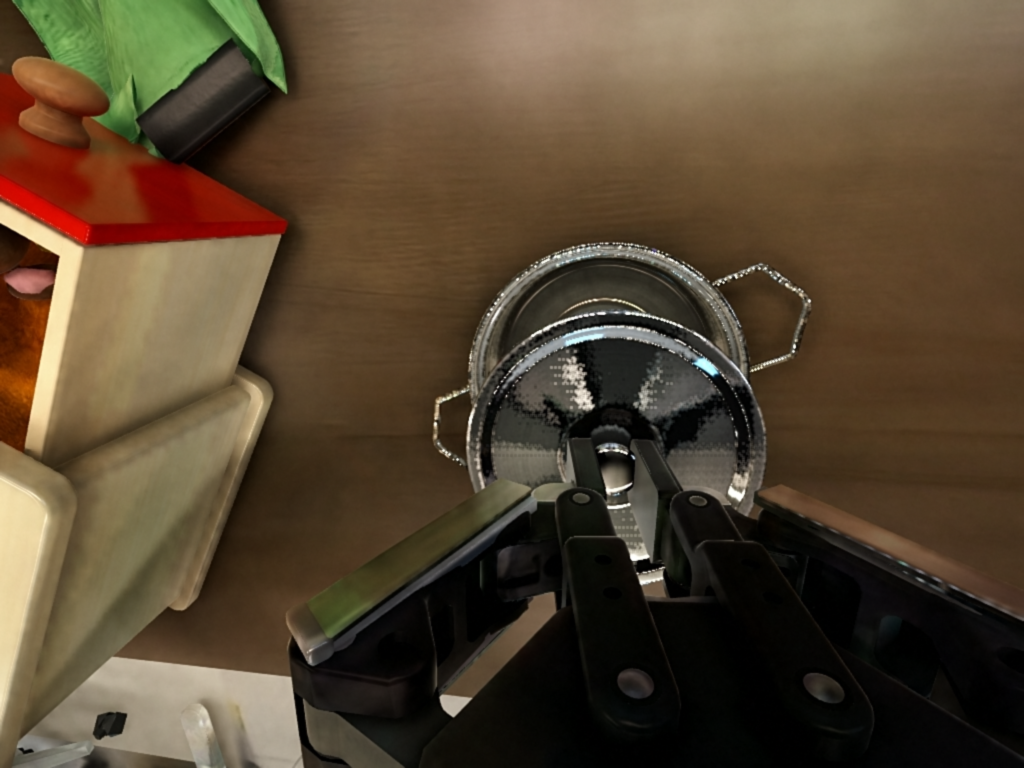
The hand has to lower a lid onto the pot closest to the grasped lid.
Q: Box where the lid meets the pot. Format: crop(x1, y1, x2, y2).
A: crop(360, 100, 930, 670)
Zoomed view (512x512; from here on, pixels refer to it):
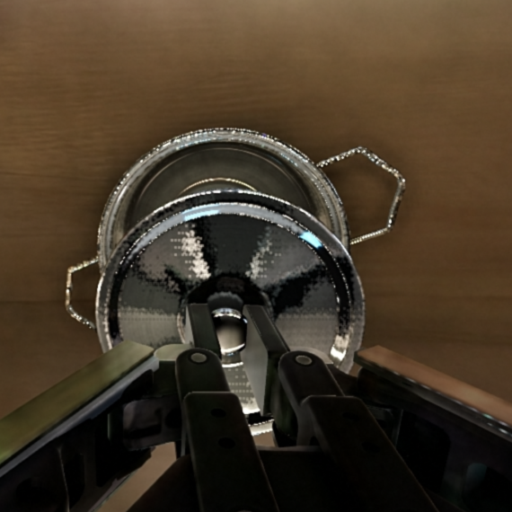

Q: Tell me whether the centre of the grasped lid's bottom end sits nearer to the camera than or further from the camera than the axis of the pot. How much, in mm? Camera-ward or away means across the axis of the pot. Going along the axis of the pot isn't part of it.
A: further, 19 mm

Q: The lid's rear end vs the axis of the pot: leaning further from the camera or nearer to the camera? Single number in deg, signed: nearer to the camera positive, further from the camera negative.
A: 2

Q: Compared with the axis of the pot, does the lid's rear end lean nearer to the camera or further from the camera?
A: nearer

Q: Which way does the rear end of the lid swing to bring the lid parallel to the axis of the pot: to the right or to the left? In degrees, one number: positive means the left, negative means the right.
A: 1

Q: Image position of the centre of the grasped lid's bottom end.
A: [224, 319]

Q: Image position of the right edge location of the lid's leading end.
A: [364, 318]

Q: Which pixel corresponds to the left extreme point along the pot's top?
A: [96, 258]

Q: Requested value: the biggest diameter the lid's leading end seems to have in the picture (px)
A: 268 px

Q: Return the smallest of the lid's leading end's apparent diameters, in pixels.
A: 244 px

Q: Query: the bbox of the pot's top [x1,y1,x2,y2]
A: [97, 127, 351, 366]

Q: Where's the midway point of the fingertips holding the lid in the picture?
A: [223, 327]

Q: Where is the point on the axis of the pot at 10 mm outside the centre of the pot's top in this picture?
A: [218, 264]

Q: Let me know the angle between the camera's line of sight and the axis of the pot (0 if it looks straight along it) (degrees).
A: 18 deg

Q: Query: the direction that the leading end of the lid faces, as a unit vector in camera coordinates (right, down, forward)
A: [0.14, -0.26, 0.95]

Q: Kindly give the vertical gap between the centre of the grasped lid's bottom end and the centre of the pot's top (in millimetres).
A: 19 mm

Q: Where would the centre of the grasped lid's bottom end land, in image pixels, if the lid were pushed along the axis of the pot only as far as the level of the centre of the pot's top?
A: [224, 299]

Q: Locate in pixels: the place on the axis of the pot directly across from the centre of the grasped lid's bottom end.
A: [218, 272]
